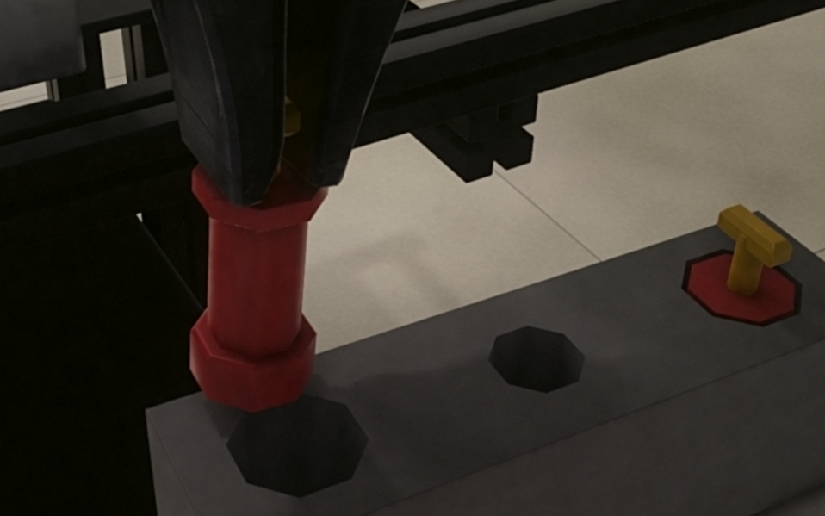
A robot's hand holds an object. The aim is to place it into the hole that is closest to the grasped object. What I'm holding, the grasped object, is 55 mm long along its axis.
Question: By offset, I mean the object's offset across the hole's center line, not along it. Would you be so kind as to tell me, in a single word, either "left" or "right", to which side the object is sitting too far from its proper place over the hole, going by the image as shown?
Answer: left

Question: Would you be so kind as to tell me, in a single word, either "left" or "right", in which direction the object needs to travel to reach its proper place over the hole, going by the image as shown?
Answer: right

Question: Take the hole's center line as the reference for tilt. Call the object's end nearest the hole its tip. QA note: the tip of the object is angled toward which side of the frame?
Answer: Left

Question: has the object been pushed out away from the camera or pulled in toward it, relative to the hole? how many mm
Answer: pushed out away from the camera, 10.9 mm

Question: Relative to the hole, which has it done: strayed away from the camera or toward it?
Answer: away

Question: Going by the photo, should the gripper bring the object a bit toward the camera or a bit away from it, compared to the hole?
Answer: A bit toward the camera, 10.9 mm.
